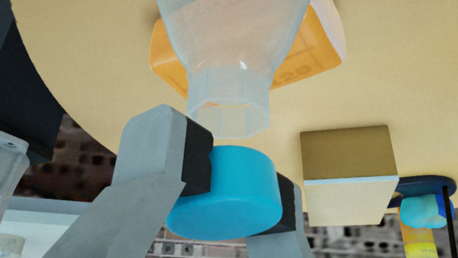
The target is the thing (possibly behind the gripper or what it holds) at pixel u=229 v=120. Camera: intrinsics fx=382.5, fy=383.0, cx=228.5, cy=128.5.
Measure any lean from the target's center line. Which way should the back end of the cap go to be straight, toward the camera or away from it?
Away from the camera, by 5.0°.
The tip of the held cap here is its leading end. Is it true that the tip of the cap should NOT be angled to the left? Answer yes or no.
yes
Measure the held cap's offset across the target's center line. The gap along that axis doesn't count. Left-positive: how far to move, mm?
-1.9 mm
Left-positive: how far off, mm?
1.9 mm
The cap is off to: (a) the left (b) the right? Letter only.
a
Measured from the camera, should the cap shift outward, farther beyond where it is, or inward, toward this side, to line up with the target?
Inward
